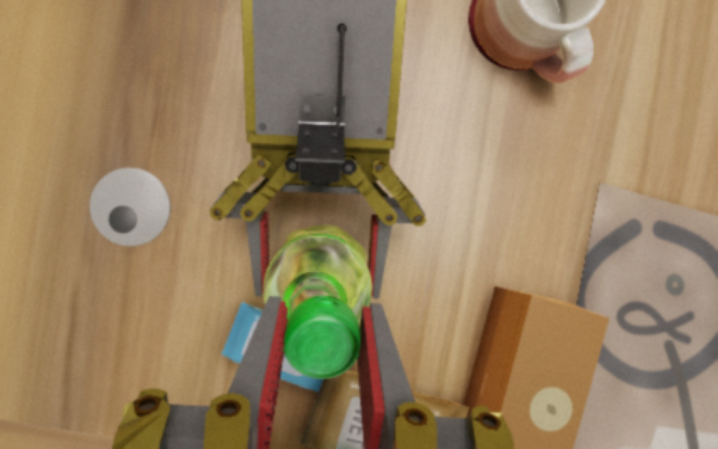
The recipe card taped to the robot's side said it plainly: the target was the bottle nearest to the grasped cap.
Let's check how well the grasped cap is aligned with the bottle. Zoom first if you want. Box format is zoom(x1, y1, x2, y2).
zoom(220, 250, 370, 400)
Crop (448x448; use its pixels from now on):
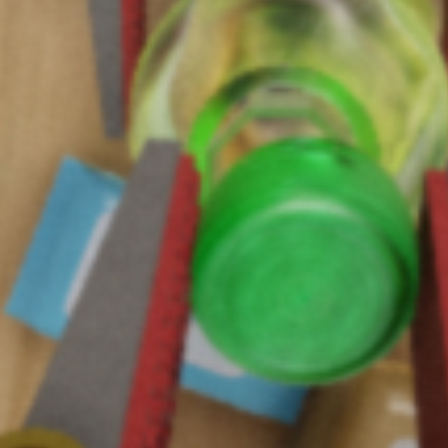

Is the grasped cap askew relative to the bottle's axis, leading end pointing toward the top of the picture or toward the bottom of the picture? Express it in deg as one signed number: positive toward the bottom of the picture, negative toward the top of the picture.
-18

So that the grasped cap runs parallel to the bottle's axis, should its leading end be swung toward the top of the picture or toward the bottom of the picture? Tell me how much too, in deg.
18 degrees down

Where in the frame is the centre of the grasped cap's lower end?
(306, 225)

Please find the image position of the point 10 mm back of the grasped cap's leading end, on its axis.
(305, 266)

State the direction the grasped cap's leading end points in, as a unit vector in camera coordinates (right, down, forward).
[-0.06, -0.34, 0.94]

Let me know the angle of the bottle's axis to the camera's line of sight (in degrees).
12

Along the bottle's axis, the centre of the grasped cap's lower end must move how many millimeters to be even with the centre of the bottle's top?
Can't tell exactly from nearly end-on: probably 15 to 38 mm. A side view would help.

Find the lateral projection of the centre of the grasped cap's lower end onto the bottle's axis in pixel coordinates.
(271, 220)

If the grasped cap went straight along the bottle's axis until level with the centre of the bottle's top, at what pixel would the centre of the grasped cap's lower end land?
(310, 184)
